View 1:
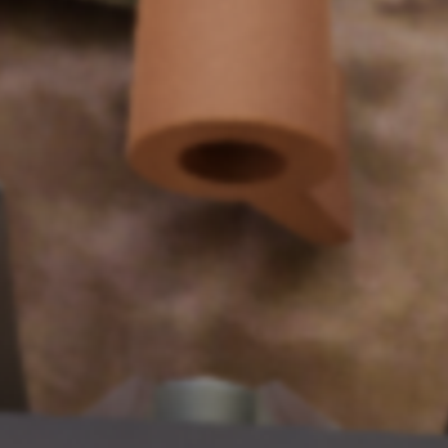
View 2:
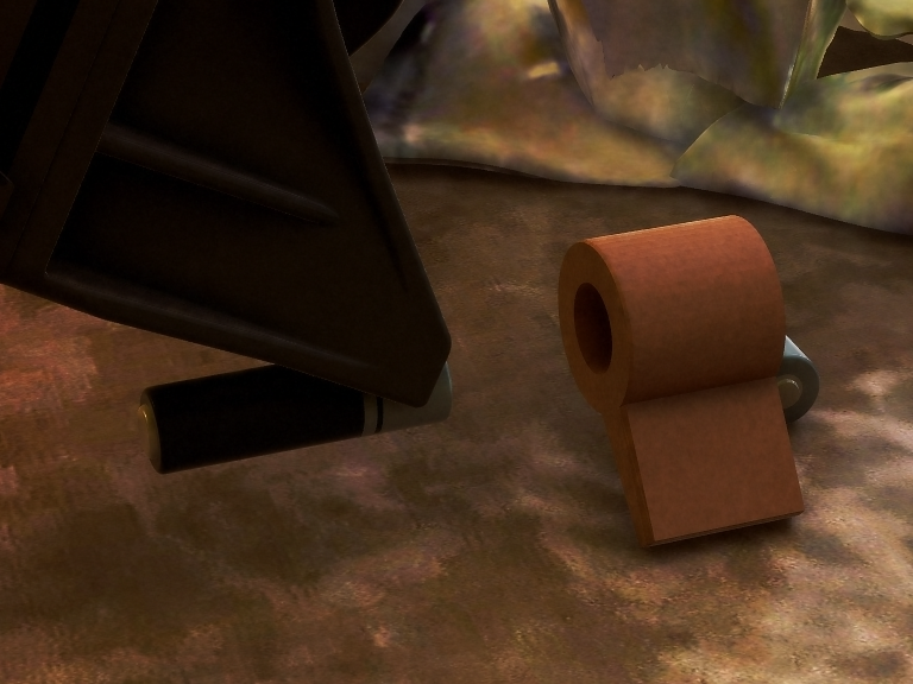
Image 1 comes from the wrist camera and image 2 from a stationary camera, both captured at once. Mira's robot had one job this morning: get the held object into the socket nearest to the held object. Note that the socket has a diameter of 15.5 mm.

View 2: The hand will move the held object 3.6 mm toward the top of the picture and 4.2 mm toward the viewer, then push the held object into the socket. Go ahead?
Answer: Yes. It's already straight, so go ahead.
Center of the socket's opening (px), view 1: (232, 162)
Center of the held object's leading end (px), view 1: (206, 382)
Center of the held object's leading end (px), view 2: (444, 377)
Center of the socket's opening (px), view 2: (592, 328)
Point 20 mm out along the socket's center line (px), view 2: (480, 348)
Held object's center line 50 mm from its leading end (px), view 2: (147, 432)
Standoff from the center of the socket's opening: 25.4 mm
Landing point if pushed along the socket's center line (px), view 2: (587, 351)
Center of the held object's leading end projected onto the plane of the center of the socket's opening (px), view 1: (211, 174)
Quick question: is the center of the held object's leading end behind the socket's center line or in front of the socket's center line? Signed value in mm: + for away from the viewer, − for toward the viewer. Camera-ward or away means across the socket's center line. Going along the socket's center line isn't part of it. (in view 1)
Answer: 4.7
